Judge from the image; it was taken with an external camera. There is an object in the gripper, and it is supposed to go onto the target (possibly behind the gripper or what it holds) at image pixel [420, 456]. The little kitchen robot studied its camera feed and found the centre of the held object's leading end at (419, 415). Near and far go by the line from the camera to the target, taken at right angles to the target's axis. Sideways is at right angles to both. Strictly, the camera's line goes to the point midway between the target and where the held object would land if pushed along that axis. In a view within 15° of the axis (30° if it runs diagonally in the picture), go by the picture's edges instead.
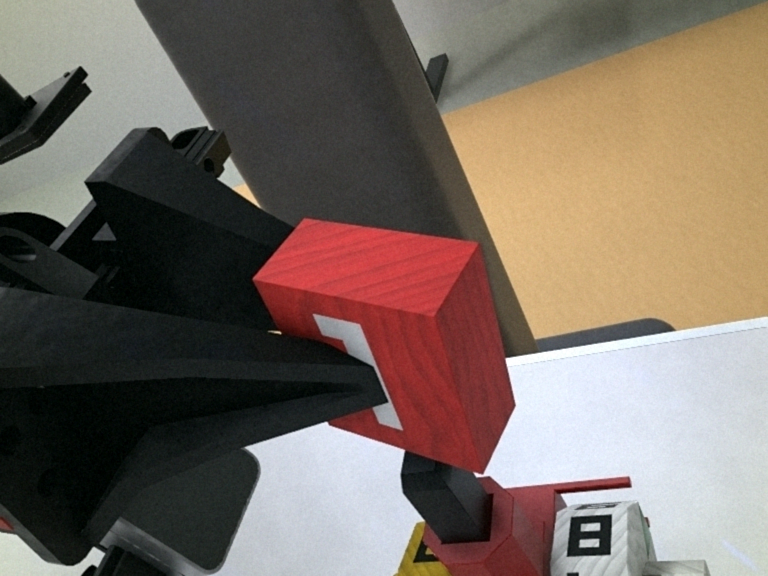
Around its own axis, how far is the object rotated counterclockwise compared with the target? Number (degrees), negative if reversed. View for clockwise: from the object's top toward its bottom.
-13.8
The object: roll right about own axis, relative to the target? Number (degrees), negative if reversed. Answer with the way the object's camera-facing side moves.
-13.8
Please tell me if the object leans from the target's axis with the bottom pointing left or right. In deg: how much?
left, 8.7 degrees
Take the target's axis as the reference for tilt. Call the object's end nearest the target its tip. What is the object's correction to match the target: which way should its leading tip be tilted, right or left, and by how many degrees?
Right, 8.7 degrees
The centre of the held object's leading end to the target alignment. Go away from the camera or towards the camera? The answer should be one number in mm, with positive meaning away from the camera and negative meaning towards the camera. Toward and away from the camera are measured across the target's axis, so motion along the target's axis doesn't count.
-4.2
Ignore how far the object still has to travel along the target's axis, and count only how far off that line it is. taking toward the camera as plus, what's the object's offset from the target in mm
-4.2 mm
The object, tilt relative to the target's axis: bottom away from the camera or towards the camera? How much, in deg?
away, 7.6 degrees
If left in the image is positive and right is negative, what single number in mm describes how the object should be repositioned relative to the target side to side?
+5.3 mm
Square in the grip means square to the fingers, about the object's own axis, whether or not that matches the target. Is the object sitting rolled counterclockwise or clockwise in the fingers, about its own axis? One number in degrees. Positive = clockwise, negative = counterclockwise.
15.3
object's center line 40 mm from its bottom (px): (373, 291)
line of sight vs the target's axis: 42.9 degrees
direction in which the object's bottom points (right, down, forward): [0.26, 0.72, 0.65]
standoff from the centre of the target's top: 6.5 mm
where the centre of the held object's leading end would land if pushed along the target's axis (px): (431, 432)
